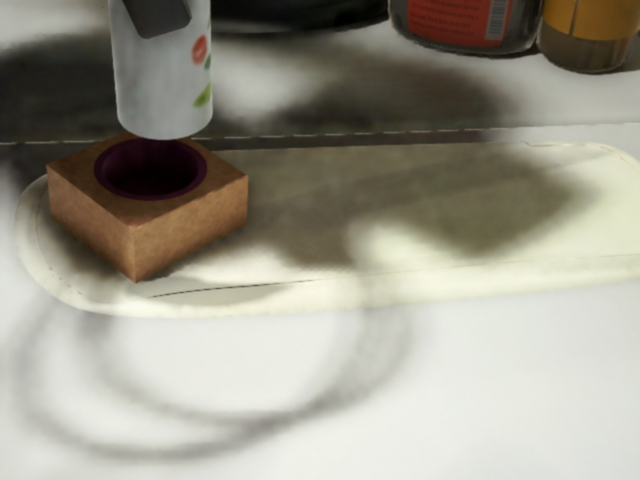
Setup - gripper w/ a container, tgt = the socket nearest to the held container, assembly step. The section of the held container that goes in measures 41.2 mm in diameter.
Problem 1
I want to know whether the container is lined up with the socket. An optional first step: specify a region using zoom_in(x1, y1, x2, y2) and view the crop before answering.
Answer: zoom_in(30, 20, 280, 270)
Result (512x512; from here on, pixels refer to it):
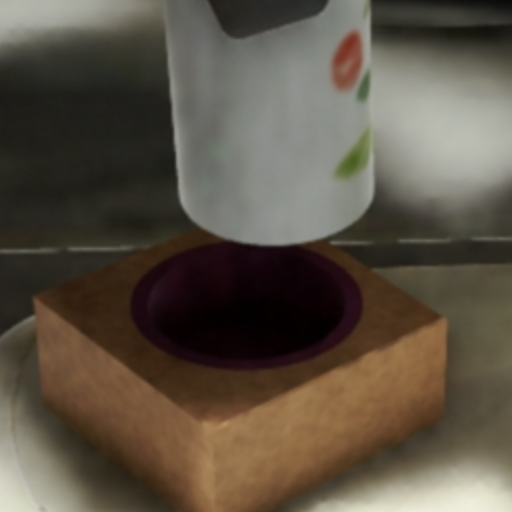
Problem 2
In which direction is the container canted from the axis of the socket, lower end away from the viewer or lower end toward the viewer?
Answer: Away
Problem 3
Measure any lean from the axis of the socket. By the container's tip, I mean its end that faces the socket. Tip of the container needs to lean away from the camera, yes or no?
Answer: No
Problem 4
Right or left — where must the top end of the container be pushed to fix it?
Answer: It must be pushed to the right.
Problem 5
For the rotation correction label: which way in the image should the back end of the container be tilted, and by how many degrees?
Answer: Right, 2°
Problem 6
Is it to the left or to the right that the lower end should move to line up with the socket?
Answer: Left
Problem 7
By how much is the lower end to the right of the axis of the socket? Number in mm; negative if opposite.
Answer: 6.9
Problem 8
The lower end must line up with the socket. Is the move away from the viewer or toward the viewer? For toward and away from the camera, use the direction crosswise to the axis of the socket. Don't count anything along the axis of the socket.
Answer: Away
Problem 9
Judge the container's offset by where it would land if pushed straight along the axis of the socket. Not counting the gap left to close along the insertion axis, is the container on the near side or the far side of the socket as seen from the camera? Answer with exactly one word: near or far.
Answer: near
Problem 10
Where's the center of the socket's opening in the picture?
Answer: (247, 302)
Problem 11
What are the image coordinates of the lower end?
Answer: (277, 191)
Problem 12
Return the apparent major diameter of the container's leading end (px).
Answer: 194 px
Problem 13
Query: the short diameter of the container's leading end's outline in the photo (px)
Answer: 107 px
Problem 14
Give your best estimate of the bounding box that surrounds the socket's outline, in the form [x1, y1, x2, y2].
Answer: [148, 249, 345, 359]
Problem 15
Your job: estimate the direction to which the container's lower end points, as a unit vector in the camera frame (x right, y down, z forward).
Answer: [-0.04, 0.77, 0.64]
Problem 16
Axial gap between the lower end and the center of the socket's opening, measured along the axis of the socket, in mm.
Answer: 30.4 mm
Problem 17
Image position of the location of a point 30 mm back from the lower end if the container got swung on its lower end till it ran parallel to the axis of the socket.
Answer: (275, 66)
